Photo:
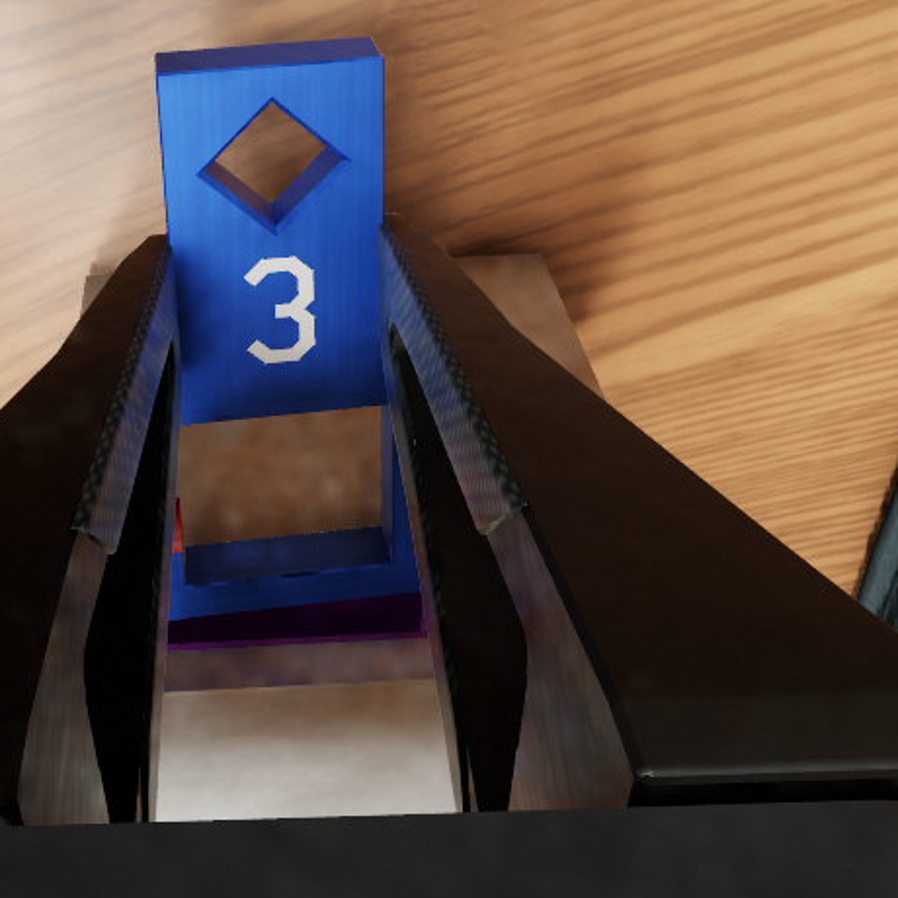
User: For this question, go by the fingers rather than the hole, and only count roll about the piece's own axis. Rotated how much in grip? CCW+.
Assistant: +5°

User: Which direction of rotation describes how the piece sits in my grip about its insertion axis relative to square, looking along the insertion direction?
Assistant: Counterclockwise

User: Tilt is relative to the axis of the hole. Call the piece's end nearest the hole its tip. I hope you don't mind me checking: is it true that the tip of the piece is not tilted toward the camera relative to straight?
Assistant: No

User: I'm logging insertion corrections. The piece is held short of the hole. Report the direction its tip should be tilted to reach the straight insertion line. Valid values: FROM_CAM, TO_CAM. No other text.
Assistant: FROM_CAM

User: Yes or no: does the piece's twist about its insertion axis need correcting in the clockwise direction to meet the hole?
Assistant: Yes
